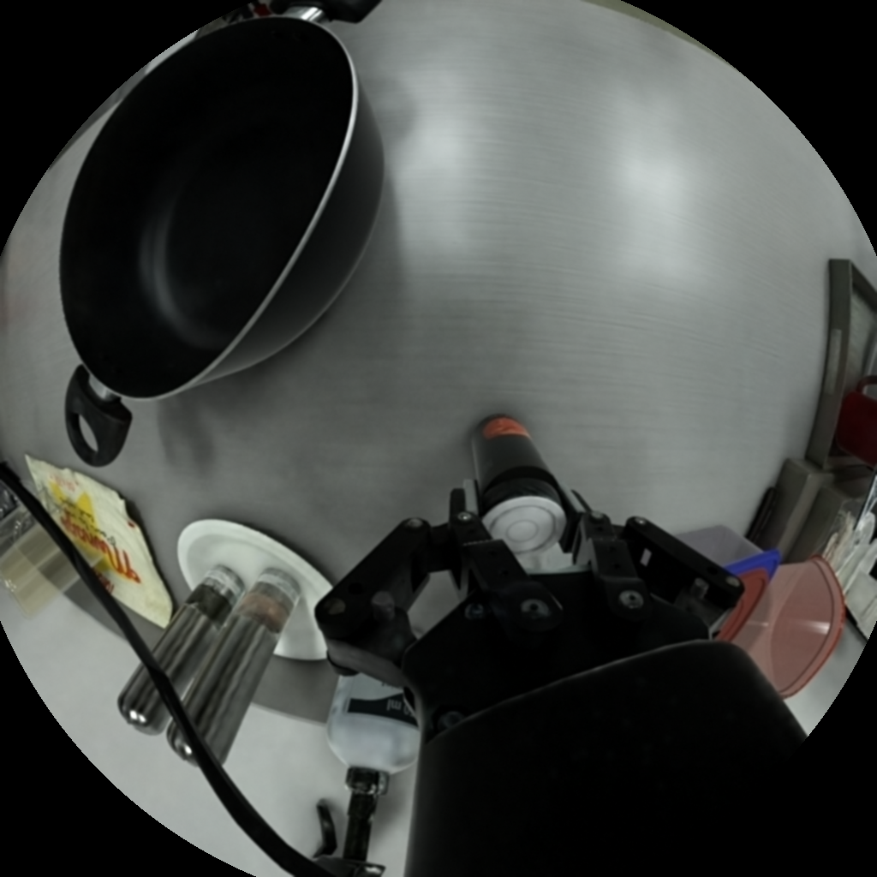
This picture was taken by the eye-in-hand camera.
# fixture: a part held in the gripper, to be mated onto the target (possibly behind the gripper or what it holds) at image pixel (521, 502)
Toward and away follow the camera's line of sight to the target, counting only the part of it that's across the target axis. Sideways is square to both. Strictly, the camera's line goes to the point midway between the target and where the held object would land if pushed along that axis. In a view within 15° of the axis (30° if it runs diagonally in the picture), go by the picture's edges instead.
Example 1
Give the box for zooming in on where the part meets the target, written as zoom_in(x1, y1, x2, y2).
zoom_in(440, 390, 620, 570)
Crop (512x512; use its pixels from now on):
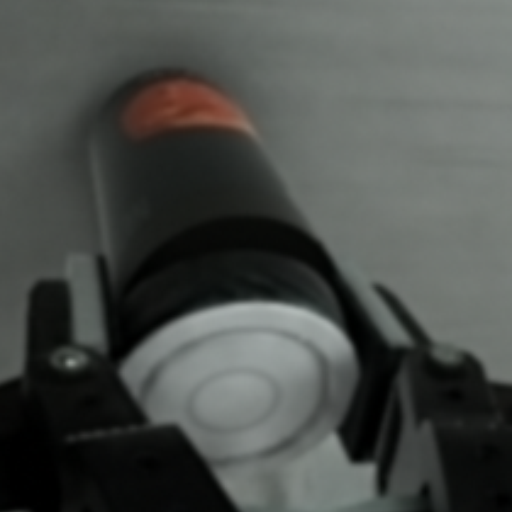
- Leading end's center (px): (222, 345)
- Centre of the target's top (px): (232, 320)
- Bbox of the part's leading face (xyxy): [101, 250, 340, 425]
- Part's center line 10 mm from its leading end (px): (231, 389)
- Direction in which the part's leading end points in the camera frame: [0.04, -0.51, 0.86]
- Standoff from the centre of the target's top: 6.6 mm
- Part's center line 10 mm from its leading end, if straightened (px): (233, 380)
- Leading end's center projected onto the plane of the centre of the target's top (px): (215, 324)
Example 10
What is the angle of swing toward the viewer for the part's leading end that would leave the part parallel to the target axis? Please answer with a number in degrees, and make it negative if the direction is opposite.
-10
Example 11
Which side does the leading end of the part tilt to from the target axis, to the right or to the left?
Right
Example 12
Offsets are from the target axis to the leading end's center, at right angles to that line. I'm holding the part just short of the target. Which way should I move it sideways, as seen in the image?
Right.
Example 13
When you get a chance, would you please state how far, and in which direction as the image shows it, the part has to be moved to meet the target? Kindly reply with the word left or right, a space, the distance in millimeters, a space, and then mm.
right 3.0 mm
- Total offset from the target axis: 3.0 mm
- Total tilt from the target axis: 11°
